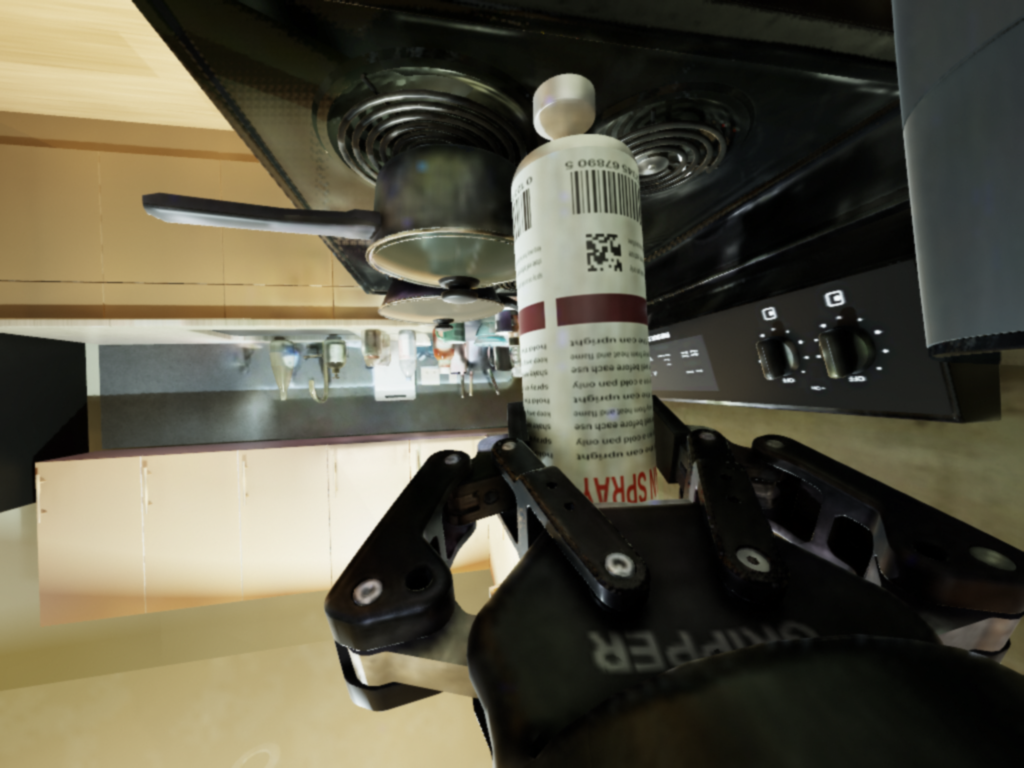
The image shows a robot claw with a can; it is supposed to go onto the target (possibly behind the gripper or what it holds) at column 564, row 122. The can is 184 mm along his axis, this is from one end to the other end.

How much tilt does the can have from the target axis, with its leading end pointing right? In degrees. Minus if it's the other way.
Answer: -1
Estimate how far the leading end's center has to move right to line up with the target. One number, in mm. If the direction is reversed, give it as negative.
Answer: -2.6
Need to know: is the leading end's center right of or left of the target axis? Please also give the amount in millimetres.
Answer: Right, 2.6 mm
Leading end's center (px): (572, 173)
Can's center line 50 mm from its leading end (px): (579, 289)
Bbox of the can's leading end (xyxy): [513, 131, 633, 202]
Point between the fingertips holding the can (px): (579, 413)
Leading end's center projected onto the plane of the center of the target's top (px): (570, 124)
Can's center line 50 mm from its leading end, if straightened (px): (576, 289)
